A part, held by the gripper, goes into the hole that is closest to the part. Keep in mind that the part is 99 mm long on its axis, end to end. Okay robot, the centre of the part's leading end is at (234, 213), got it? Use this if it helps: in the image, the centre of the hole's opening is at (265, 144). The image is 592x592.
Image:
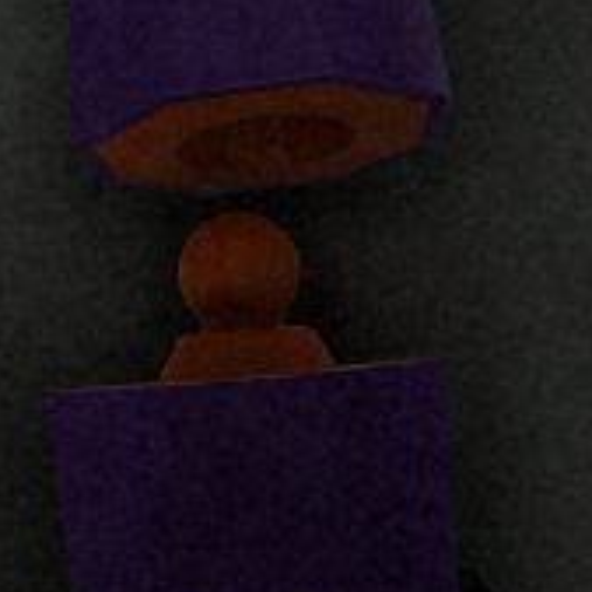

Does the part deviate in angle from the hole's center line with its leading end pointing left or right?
right
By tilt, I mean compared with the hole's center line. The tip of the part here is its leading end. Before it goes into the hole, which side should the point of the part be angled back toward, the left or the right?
It should be angled back toward the left.
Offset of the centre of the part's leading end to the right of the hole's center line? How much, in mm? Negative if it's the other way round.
-3.6
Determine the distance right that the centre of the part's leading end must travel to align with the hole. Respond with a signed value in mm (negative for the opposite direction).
3.6
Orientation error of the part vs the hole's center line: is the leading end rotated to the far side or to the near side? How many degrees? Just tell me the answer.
near side, 4°
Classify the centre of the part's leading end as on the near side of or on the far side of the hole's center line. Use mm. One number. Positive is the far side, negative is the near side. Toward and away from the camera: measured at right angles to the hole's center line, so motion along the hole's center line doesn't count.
-0.2
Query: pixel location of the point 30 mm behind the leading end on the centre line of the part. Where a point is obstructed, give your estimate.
(265, 539)
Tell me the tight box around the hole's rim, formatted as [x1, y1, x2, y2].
[176, 115, 352, 168]
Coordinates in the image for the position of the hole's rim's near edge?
(264, 117)
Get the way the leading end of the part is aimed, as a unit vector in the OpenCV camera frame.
[-0.10, -0.97, 0.21]
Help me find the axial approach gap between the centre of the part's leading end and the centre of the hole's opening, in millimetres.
6.2 mm
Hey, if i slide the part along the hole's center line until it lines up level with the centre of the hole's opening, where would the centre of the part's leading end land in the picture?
(226, 148)
